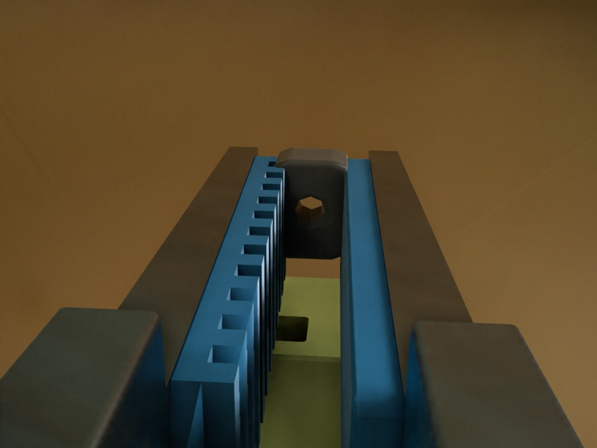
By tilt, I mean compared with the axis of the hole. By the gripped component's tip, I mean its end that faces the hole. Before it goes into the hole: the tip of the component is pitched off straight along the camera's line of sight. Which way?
Away from the lens
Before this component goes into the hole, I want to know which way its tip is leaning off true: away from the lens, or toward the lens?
Away from the lens
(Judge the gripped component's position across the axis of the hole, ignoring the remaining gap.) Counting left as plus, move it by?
5.2 mm
